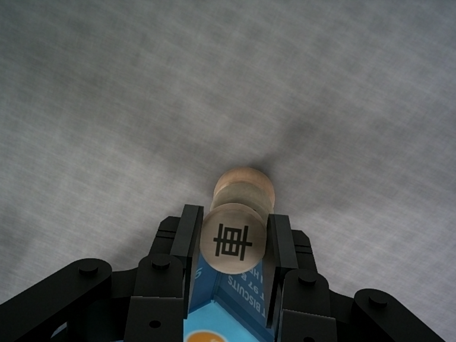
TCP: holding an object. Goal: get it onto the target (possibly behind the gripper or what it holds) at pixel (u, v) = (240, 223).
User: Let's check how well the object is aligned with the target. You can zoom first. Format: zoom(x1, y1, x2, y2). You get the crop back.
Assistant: zoom(170, 160, 300, 290)
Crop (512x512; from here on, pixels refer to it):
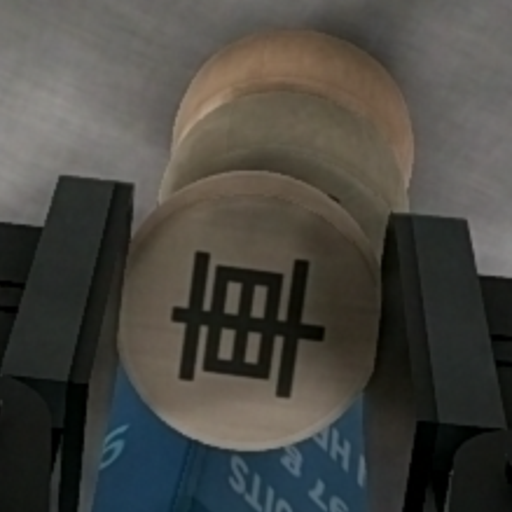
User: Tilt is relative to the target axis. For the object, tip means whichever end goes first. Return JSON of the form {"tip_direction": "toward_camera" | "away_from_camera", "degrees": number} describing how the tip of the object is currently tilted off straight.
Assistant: {"tip_direction": "away_from_camera", "degrees": 26}
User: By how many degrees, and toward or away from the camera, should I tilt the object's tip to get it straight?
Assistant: 26 degrees, toward the camera.
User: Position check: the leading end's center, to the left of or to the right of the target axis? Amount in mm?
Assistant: Left, 2.1 mm
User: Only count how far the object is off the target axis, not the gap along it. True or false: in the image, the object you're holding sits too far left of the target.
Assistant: True
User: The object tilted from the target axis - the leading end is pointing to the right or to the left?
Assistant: Left
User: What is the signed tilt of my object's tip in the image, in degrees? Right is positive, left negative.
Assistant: -2°
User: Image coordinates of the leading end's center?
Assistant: (249, 294)
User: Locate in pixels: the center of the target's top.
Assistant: (278, 249)
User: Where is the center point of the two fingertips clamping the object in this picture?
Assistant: (249, 325)
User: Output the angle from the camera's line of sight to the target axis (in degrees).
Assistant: 39°
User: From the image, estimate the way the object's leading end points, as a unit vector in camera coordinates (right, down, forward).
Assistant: [0.02, -0.12, 0.99]
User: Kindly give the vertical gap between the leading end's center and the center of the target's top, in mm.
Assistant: 7.7 mm
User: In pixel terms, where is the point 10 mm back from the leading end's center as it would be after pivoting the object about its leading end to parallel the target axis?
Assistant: (238, 365)
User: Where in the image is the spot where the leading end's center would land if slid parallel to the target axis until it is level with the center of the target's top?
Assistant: (257, 243)
